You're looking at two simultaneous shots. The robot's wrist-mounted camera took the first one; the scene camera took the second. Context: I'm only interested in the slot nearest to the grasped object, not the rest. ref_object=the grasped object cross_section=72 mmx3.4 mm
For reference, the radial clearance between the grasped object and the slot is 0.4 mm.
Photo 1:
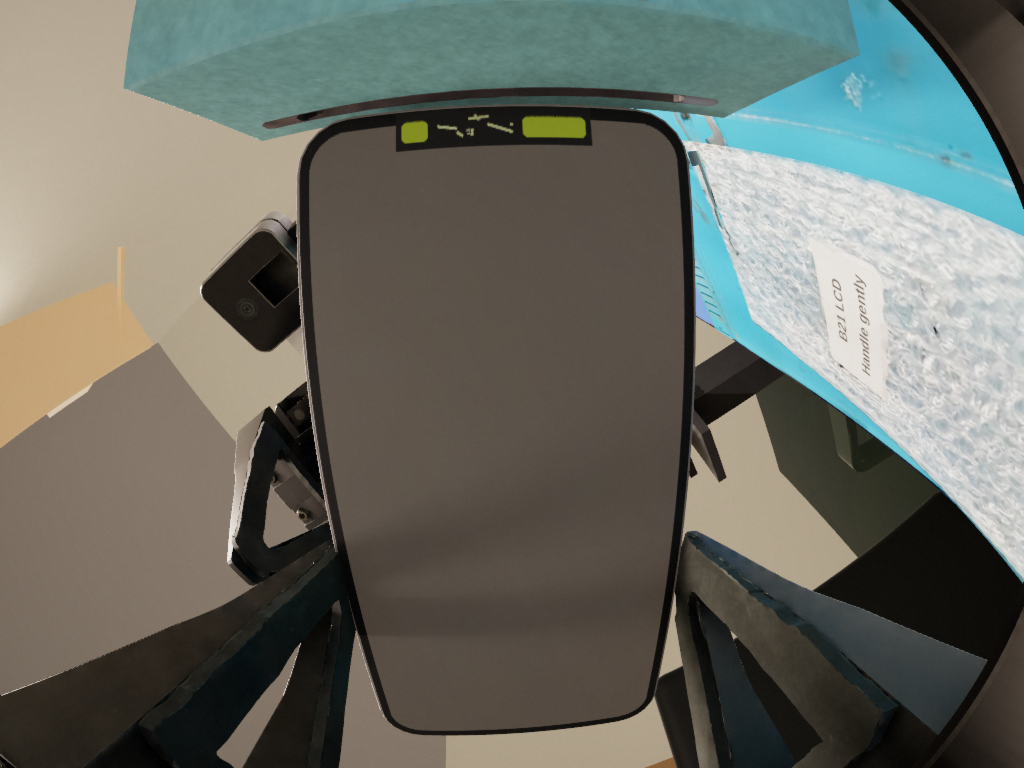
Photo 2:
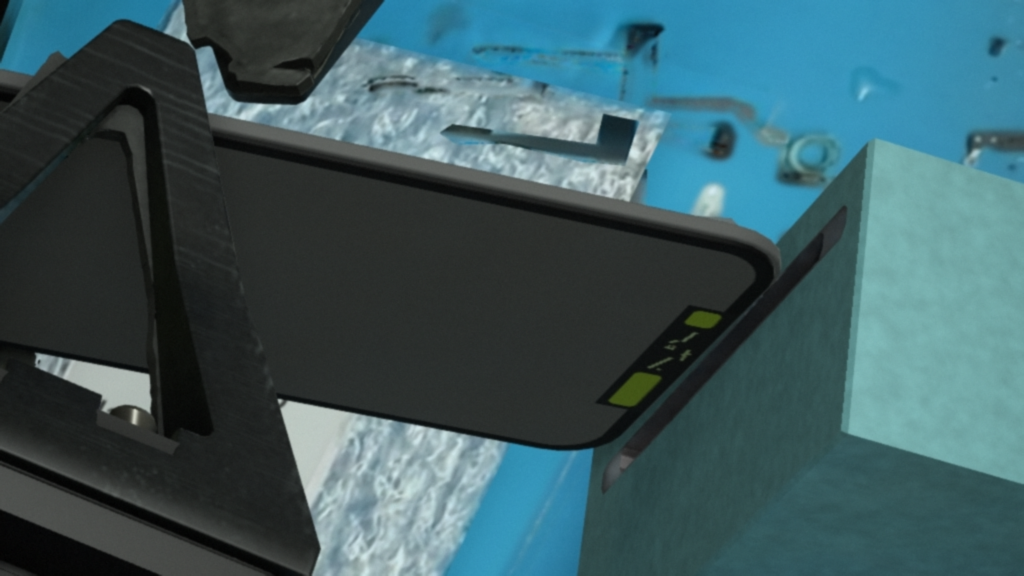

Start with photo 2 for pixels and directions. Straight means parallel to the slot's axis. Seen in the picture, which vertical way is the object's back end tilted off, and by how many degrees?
Down, 5°

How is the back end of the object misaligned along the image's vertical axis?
Tilted down

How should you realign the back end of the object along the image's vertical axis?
Tilt it up

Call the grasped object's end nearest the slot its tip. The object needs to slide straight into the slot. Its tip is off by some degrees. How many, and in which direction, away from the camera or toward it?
4 degrees, away from the camera.
